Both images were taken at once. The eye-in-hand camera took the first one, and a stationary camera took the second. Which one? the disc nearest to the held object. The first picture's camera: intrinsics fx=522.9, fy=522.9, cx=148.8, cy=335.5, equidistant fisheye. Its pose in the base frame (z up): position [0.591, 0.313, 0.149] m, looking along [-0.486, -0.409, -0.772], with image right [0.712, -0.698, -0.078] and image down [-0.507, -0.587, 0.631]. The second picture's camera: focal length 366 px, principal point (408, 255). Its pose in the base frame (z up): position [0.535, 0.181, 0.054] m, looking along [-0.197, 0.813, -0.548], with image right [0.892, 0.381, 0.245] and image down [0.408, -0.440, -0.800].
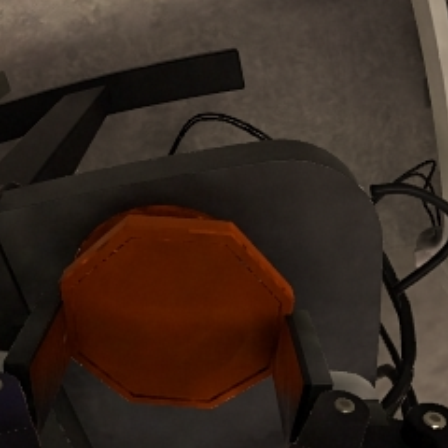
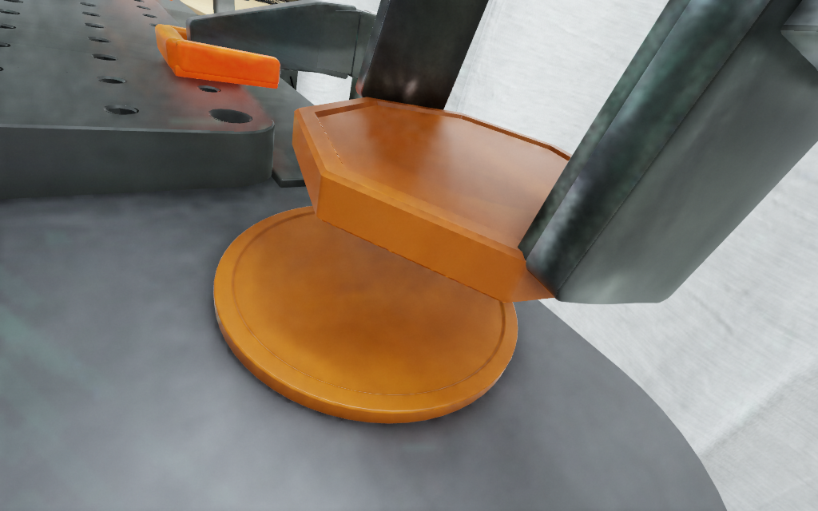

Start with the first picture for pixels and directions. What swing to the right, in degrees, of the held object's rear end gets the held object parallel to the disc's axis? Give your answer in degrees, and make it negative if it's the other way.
1
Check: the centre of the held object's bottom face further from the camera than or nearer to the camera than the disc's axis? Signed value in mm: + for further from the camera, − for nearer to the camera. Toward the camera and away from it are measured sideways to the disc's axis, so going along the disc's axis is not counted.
-12.0
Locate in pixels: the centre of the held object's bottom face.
(175, 314)
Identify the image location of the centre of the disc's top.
(164, 297)
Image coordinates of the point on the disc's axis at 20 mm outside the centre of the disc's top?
(160, 334)
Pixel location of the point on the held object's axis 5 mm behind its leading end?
(174, 325)
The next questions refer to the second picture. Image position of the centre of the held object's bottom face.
(467, 188)
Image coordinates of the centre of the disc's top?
(378, 276)
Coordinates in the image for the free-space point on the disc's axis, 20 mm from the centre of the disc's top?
(398, 198)
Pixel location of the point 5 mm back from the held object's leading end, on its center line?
(476, 164)
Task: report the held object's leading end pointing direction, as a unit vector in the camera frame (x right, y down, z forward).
[-0.24, 0.81, 0.54]
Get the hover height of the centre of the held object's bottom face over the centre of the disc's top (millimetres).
25.2 mm
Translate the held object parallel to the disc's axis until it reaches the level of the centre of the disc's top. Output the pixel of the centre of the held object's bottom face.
(431, 285)
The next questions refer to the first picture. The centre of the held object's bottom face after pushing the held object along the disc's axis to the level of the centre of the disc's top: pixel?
(178, 268)
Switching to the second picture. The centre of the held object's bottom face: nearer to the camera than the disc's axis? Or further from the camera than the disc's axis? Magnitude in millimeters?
further, 2.6 mm
